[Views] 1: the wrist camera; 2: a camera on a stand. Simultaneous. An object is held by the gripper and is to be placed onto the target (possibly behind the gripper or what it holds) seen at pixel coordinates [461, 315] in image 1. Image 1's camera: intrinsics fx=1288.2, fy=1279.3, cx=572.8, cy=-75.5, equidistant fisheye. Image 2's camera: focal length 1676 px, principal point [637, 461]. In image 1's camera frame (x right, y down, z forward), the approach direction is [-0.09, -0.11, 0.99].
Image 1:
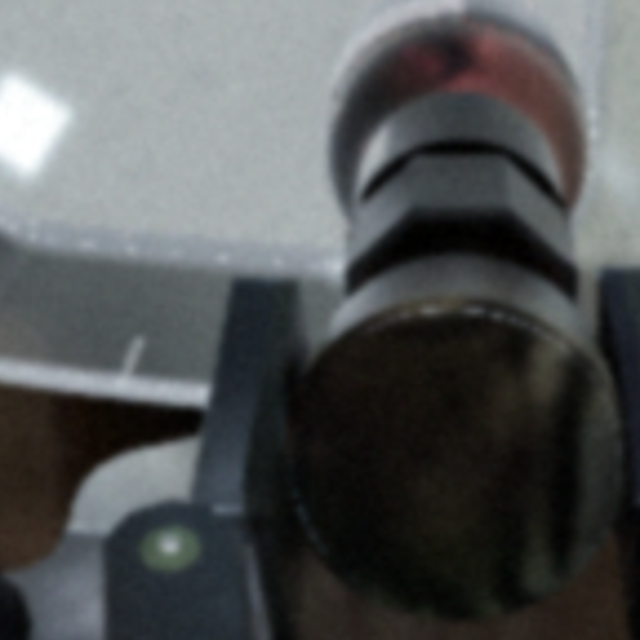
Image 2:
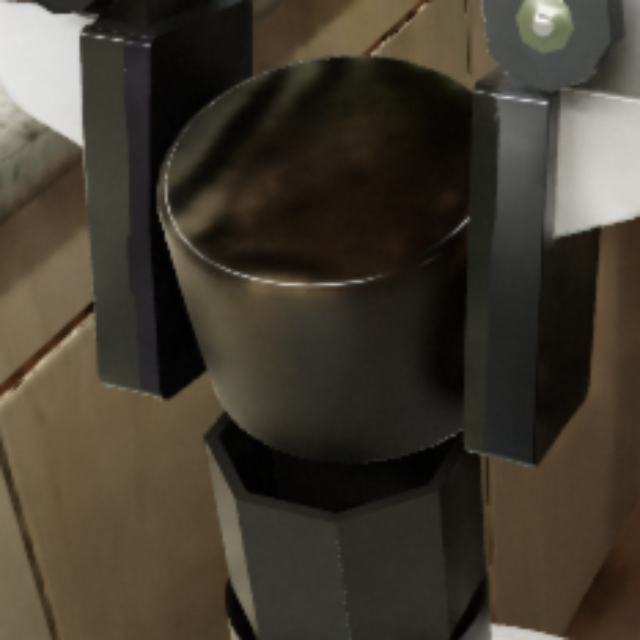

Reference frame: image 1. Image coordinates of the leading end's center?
[458, 399]
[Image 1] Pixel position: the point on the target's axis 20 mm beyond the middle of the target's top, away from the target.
[463, 392]
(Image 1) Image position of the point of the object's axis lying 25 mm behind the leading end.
[455, 469]
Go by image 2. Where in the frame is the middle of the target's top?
[341, 431]
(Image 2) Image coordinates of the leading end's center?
[369, 340]
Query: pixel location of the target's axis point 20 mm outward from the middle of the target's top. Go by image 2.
[323, 275]
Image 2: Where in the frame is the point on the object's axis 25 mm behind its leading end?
[331, 163]
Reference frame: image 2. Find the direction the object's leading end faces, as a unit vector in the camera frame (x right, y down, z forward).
[0.02, 0.62, 0.78]
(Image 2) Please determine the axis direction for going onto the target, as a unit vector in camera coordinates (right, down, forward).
[-0.02, 0.76, 0.65]
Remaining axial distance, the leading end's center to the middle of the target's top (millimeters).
6.8 mm
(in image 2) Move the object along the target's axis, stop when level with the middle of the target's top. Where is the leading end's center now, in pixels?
[374, 390]
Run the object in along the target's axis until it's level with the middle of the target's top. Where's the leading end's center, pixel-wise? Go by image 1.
[458, 373]
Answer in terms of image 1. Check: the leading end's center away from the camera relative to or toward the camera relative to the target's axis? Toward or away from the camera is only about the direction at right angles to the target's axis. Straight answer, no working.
Away
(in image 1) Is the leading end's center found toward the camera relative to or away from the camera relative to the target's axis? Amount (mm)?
Away, 7.6 mm
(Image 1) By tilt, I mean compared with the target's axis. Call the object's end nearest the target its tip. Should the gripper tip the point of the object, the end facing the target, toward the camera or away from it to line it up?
Toward the camera
